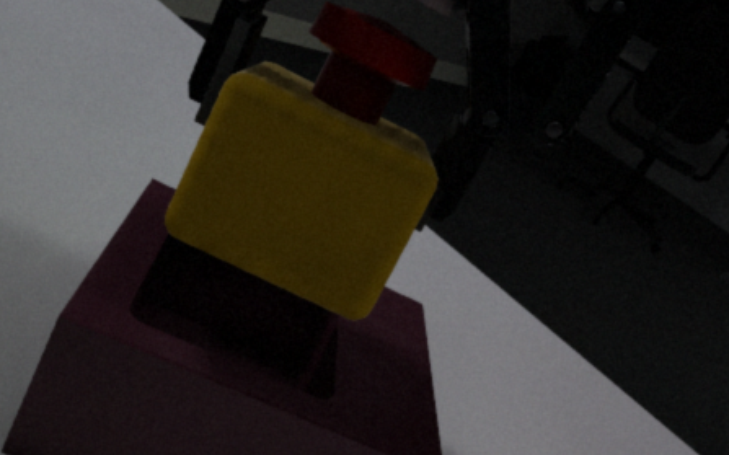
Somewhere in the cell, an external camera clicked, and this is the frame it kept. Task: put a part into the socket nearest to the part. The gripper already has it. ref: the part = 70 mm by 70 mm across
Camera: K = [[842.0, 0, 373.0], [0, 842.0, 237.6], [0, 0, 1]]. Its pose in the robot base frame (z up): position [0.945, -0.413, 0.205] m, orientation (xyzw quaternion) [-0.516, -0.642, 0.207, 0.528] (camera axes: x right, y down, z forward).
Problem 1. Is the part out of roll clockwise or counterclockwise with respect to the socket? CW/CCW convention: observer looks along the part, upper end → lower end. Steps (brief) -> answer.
Across its lower end, its midline runs from [185, 210] to [358, 293]
Matched to the socket, that would run from [184, 212] to [358, 290]
So it's rolled about 5° clockwise
Answer: Clockwise
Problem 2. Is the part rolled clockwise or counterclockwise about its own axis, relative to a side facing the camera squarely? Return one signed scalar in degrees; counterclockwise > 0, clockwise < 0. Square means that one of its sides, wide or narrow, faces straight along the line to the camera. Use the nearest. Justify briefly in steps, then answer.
Across its lower end, its midline runs from [185, 210] to [358, 293]
Square to the camera, that would run from [186, 210] to [358, 293]
So it's rolled about 1° counterclockwise
Answer: 1
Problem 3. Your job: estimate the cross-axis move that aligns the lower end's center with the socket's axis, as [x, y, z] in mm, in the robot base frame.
[-4.3, 1.3, 0.0]
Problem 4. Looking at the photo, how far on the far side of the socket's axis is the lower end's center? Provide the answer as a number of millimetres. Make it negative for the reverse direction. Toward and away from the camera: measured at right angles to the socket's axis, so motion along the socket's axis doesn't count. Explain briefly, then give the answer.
Lower end at [273, 252], socket at [246, 306]
Gap along the axis ≈ 26.0 mm
Pushed straight in, it lands at [242, 311]
Its miss has a component of 6.2 px closer to the camera
Scale that way ≈ 1.38 px/mm
Offset = 6.2 / 1.38 = 4.5 mm
Answer: -4.5
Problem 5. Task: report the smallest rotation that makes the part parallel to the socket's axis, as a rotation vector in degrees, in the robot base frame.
[0, 8, 0]
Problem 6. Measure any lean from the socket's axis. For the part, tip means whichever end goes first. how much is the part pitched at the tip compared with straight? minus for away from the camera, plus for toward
+8°
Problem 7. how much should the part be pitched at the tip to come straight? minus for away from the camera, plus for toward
-8°
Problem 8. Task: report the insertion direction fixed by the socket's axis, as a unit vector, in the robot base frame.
[0.00, 0.00, -1.00]
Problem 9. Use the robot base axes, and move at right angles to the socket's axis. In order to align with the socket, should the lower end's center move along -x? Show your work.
Move right ≈ 0.5 mm, along [0.20, 0.98, 0.00]
Move farther from the camera ≈ 4.5 mm, along [-0.98, 0.20, 0.00]
x: 0.5 × 0.2 + 4.5 × -0.98 = -4.3 mm
Answer: Yes
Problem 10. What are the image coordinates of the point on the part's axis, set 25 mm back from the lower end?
[304, 188]
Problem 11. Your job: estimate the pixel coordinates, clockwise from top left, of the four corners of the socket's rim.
[173, 224], [339, 300], [333, 404], [124, 315]
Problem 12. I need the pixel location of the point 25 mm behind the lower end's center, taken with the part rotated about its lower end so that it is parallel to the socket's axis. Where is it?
[305, 192]
